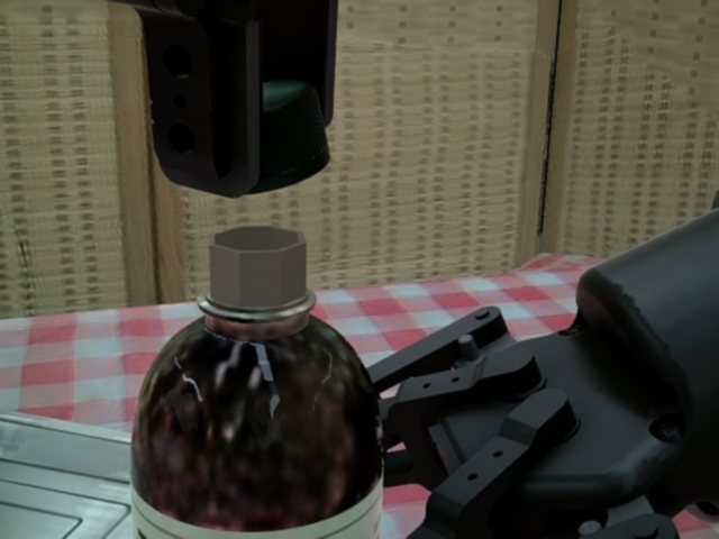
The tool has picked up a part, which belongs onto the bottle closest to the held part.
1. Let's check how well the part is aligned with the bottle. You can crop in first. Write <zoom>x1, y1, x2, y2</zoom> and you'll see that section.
<zoom>180, 70, 390, 280</zoom>
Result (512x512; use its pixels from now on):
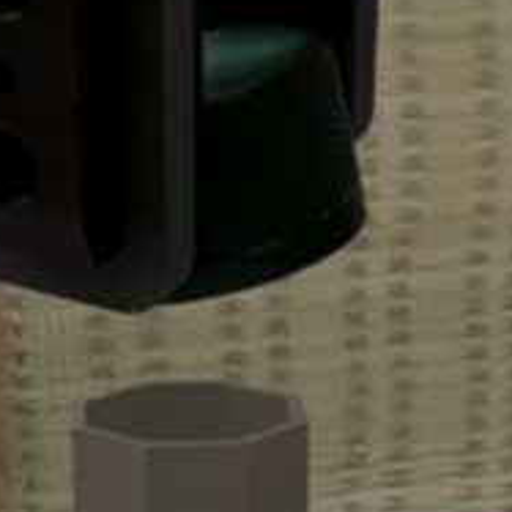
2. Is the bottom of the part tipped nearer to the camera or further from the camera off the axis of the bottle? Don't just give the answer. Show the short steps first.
If it were straight, the part would be seen about 78° from end-on
It's seen about 72° from end-on
Its rear end leans 78 - 72 = 6° nearer to the camera, so its bottom points further from the camera
Answer: further
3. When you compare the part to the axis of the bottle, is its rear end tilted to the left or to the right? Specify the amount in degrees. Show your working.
Bottom at (215,246)
10 mm back along its center line: (190,146)
If it were straight, that would be at (214,141)
The difference has a component of 23.6 px to the left
At about 10.75 px/mm, that's 23.6 / 10.75 = 2.2 mm
Its rear end leans asin(2.2 / 10) = 13° that way, so its bottom points to the right
Answer: left, 13°
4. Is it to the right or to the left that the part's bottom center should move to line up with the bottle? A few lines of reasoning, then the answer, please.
Bottom at (215,246), bottle at (187,410)
Gap along the axis ≈ 16.8 mm
Pushed straight on, it lands at (216,416)
Its miss has a component of 29.5 px to the right
Scale that way ≈ 10.28 px/mm
Offset = 29.5 / 10.28 = 2.9 mm
Answer: left
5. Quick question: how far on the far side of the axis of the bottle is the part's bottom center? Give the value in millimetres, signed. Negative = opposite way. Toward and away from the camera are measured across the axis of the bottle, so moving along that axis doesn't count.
-2.0
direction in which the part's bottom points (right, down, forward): [0.19, 0.89, 0.42]
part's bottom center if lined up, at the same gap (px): (185,241)
